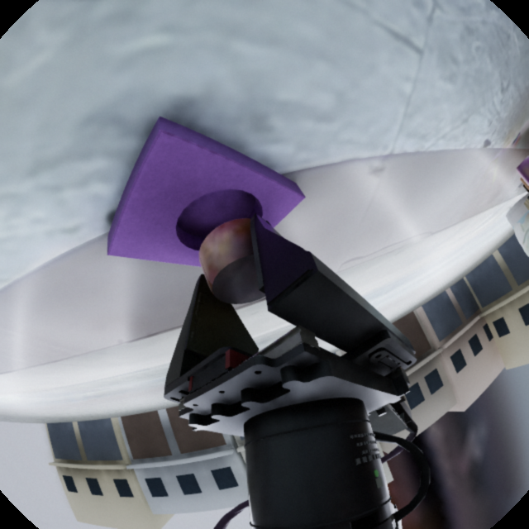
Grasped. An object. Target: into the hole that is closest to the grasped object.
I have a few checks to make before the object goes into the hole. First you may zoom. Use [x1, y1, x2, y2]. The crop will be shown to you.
[90, 140, 300, 350]
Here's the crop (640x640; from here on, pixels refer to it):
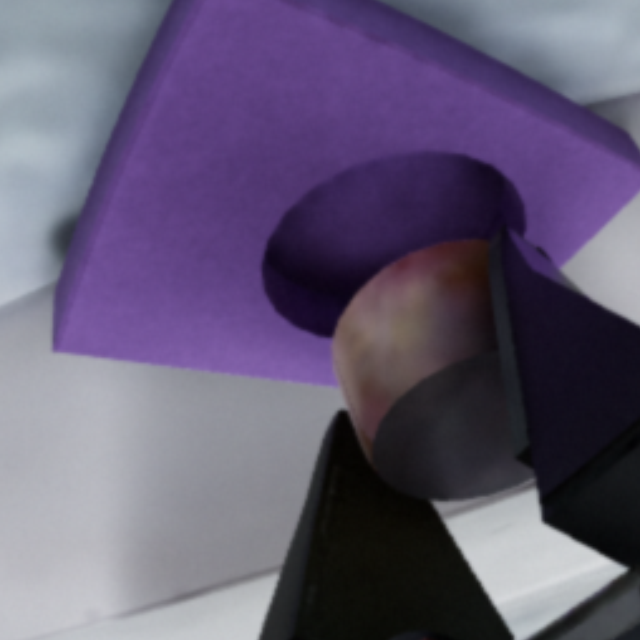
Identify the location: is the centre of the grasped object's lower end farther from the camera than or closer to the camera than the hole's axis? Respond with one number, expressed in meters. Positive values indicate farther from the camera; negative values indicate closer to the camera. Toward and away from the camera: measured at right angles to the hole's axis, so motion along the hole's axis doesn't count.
0.0197
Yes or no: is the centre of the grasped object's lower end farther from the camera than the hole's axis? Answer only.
Yes
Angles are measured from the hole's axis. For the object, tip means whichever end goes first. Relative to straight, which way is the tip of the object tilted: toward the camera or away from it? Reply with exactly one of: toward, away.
away
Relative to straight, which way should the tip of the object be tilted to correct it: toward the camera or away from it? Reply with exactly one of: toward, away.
toward
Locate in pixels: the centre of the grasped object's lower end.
(451, 331)
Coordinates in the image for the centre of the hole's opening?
(397, 257)
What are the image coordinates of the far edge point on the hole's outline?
(424, 329)
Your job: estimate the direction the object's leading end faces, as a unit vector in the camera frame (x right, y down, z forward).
[-0.32, -0.72, 0.61]
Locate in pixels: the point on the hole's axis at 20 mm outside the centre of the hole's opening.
(422, 330)
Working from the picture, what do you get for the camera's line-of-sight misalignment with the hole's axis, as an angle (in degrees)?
49.9 degrees
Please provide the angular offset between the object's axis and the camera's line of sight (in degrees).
46.5 degrees
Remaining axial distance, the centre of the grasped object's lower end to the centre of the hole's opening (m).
0.0096 m
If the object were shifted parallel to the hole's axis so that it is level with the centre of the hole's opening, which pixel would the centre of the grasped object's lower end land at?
(439, 299)
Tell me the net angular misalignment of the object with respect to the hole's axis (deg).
10.3 degrees
